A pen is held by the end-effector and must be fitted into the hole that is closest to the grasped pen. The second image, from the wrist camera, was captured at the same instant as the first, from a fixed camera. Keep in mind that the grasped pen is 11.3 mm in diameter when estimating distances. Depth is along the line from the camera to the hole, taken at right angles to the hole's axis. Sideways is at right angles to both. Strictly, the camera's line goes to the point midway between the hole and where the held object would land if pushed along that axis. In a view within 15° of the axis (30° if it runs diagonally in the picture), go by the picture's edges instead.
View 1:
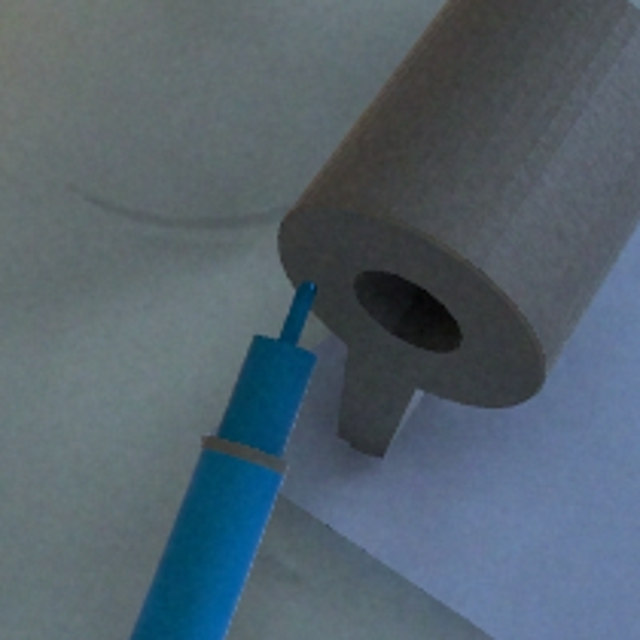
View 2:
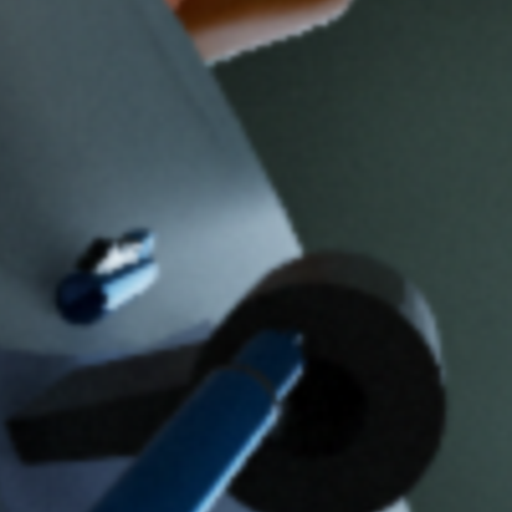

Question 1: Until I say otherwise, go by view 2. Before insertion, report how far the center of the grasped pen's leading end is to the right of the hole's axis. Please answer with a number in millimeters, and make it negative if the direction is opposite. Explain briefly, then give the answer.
Leading end at [294, 333], hole at [313, 409]
Gap along the axis ≈ 2.9 mm
Pushed straight in, it lands at [296, 330]
Its miss has a component of 20.4 px to the left
Scale that way ≈ 6.39 px/mm
Offset = 20.4 / 6.39 = 3.2 mm
=> -3.2

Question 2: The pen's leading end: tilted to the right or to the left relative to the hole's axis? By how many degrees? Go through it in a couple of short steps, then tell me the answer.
Leading end at [294, 333]
50 mm back along its center line: [161, 496]
If it were straight, that would be at [257, 404]
The difference has a component of 98.4 px to the left
At about 8.31 px/mm, that's 98.4 / 8.31 = 11.8 mm
Its rear end leans asin(11.8 / 50) = 14° that way, so its leading end points to the right
=> Right, 14 deg

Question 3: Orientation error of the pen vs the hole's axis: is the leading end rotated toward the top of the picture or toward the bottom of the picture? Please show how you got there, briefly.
Leading end at [294, 333]
50 mm back along its center line: [161, 496]
If it were straight, that would be at [257, 404]
The difference has a component of 104.4 px toward the bottom of the picture
At about 7.99 px/mm, that's 104.4 / 7.99 = 13.1 mm
Its rear end leans asin(13.1 / 50) = 15° that way, so its leading end points toward the top of the picture
=> Up

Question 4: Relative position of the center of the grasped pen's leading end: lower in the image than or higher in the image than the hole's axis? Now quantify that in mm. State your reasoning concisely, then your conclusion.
Leading end at [294, 333], hole at [313, 409]
Gap along the axis ≈ 2.9 mm
Pushed straight in, it lands at [296, 330]
Its miss has a component of 78.2 px toward the top of the picture
Scale that way ≈ 6.16 px/mm
Offset = 78.2 / 6.16 = 12.7 mm
=> Higher, 12.7 mm
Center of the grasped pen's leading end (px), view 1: [310, 281]
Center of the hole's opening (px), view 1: [407, 312]
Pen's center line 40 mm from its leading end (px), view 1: [199, 577]
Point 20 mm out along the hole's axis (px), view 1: [327, 432]
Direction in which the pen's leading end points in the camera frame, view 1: [0.30, -0.91, 0.30]
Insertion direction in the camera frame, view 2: [0.22, -0.25, 0.94]
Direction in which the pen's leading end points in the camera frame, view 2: [0.44, -0.47, 0.76]
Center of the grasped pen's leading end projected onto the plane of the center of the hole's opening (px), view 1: [322, 265]
